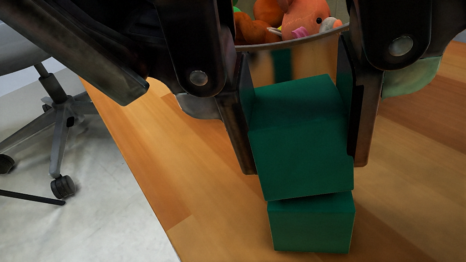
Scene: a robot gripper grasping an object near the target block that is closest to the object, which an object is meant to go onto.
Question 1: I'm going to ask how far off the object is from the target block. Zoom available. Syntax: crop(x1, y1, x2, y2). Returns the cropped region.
crop(210, 20, 420, 230)
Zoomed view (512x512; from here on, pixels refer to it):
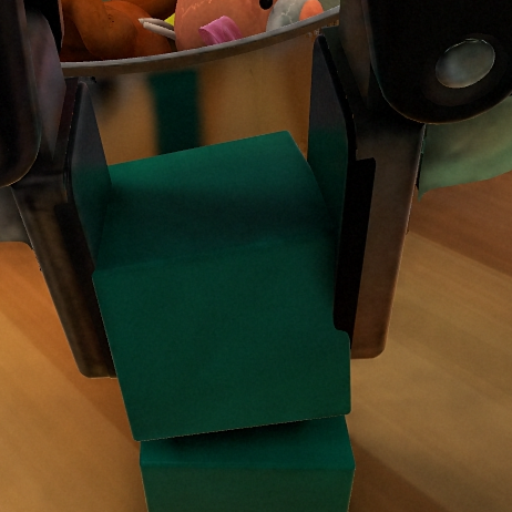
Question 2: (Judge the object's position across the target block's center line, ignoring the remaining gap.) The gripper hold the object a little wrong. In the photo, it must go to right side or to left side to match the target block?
Right side
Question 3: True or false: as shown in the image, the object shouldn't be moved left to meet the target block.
True
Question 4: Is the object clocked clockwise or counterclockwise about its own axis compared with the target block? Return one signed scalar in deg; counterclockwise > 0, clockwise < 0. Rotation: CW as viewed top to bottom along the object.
+6.8
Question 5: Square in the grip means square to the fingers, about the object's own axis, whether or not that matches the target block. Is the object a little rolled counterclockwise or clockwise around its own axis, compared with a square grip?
Counterclockwise
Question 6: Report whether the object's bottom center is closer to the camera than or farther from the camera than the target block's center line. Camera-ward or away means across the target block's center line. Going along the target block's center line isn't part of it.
Farther
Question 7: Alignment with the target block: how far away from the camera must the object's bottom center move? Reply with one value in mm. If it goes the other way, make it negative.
-2
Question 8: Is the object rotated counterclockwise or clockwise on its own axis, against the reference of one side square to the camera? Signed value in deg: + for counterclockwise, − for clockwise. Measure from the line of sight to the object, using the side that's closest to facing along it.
+3.1
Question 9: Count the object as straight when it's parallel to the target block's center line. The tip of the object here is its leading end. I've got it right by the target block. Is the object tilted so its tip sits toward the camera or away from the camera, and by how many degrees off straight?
Tip toward the camera, 6.5°
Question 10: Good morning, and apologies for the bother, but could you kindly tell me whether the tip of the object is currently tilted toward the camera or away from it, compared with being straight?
Toward
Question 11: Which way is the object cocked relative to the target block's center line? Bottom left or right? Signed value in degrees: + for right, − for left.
+4.7
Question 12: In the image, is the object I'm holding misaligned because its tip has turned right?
Yes
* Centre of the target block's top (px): (237, 384)
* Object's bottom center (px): (224, 359)
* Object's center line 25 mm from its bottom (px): (203, 220)
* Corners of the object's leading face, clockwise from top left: (126, 317), (299, 289), (352, 416), (133, 444)
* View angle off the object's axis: 48.5°
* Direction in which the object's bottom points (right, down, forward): [0.24, 0.82, 0.52]
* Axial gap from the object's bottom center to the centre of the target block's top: 4 mm
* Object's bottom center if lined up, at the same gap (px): (237, 367)
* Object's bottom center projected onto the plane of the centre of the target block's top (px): (224, 376)
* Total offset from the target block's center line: 3 mm
